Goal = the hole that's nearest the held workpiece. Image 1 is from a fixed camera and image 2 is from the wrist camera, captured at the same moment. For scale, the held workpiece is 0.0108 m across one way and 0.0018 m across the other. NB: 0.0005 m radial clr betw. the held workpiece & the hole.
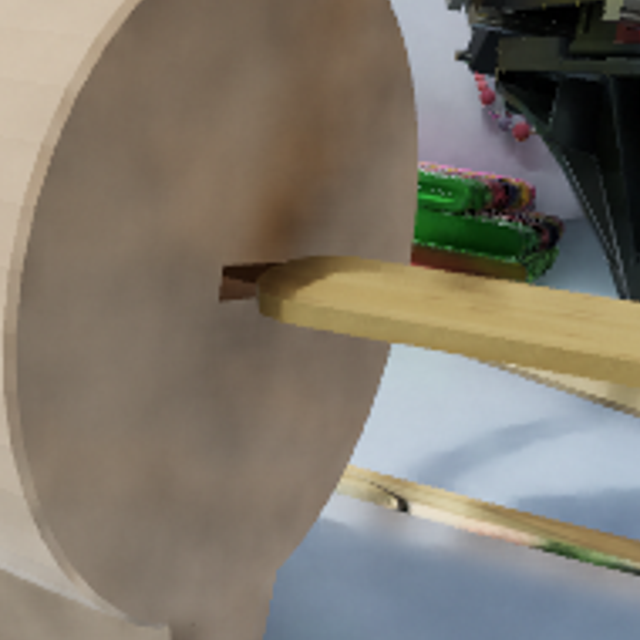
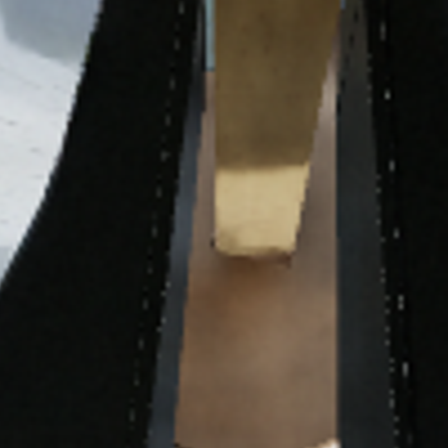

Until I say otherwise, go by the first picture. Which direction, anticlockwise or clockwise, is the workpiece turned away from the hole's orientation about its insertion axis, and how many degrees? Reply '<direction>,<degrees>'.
anticlockwise,15.3
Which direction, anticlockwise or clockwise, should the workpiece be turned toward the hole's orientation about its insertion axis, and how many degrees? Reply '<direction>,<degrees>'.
clockwise,15.3
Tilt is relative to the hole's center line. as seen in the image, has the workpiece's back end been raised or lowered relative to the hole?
it's been raised.
